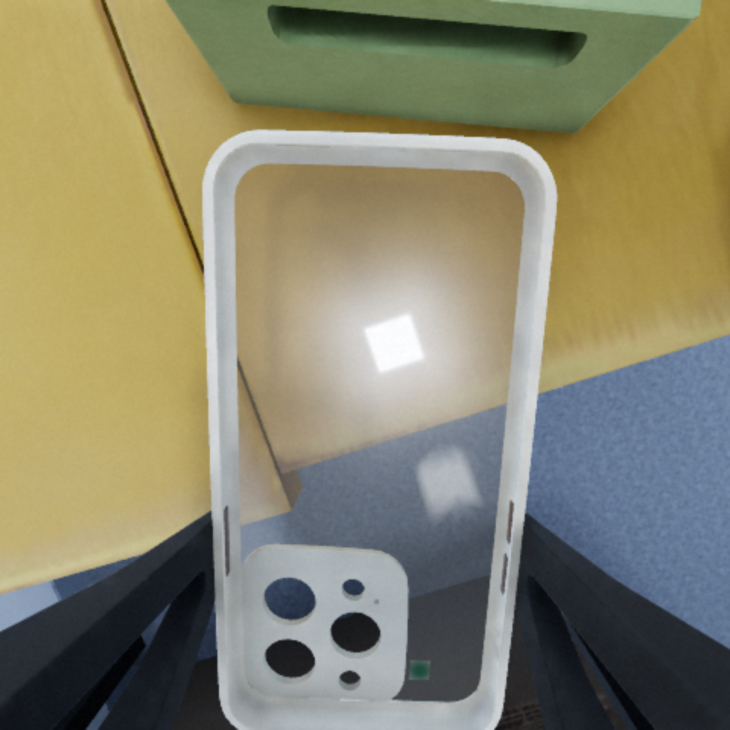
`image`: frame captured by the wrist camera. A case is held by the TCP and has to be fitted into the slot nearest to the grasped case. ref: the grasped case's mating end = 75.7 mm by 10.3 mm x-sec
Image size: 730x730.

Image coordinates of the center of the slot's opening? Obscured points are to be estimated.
[424, 38]
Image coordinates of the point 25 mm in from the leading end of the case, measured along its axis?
[376, 258]
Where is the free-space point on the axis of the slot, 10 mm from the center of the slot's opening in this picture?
[420, 80]
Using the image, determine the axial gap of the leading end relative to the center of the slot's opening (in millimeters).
33.9 mm
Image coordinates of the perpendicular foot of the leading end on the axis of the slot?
[411, 176]
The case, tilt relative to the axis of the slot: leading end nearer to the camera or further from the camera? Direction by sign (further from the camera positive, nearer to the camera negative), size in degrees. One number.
-4
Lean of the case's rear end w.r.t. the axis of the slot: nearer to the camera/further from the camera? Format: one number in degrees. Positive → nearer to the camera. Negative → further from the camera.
-4
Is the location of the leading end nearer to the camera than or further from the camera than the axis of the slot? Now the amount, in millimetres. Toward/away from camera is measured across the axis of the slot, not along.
nearer, 21.7 mm
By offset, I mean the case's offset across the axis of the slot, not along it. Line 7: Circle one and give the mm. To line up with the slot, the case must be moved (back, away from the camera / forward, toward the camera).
Back, away from the camera, 21.7 mm
